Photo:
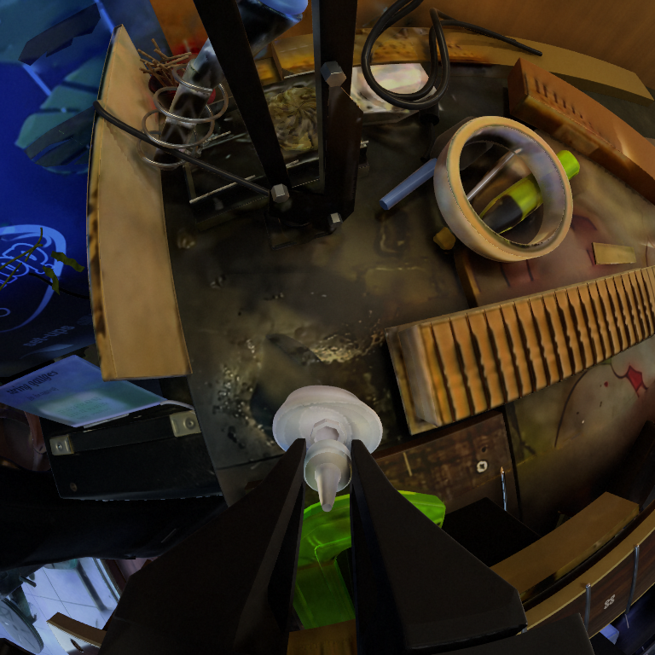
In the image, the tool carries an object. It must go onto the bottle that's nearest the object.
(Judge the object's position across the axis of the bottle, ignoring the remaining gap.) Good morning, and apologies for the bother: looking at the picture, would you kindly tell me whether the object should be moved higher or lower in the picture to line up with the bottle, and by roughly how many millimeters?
Higher, by 8 mm

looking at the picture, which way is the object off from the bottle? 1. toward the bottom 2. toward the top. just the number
1

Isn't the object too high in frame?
No

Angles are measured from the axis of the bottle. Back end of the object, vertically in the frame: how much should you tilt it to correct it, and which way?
3°, up

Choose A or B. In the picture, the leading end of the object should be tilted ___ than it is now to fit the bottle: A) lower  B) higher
A

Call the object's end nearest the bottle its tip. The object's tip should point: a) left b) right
a
